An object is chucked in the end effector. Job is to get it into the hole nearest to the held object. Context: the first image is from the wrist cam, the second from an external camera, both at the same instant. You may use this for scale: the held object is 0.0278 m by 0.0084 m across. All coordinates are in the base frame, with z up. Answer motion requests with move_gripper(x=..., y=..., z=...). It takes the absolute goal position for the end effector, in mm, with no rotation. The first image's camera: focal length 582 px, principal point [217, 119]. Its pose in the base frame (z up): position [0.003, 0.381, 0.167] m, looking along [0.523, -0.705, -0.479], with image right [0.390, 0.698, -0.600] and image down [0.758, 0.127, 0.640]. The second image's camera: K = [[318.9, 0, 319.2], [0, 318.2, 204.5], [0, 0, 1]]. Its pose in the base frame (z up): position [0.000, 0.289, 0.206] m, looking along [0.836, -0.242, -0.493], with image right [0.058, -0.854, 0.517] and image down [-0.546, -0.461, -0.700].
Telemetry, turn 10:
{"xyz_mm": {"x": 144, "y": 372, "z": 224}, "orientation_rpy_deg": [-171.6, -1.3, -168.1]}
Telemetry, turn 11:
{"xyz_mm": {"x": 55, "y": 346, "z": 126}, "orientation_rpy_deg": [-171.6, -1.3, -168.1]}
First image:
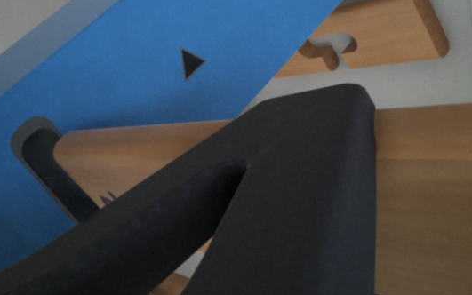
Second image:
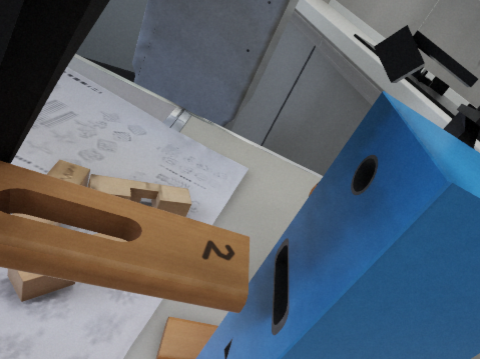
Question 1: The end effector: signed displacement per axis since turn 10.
{"x": -89, "y": -26, "z": -98}
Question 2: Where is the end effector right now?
{"x": 55, "y": 346, "z": 126}
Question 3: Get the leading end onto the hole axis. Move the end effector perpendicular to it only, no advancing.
move_gripper(x=54, y=346, z=128)
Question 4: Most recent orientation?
[-171.6, -1.3, -168.1]
